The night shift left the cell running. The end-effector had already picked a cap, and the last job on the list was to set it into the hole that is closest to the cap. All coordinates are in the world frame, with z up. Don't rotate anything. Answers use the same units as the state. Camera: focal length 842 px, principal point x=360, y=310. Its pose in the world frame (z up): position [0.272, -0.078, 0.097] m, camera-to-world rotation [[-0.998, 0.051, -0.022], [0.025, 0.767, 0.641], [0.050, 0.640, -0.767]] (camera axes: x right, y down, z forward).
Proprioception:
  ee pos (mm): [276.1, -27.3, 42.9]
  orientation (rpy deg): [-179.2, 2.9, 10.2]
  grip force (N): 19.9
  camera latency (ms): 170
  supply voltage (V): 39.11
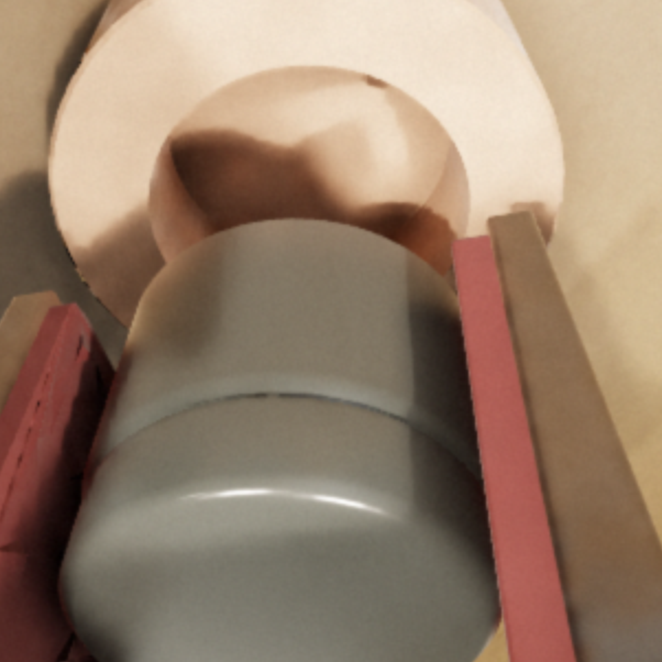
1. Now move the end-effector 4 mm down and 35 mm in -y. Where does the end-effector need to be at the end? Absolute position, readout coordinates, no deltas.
[276.1, -62.3, 38.9]
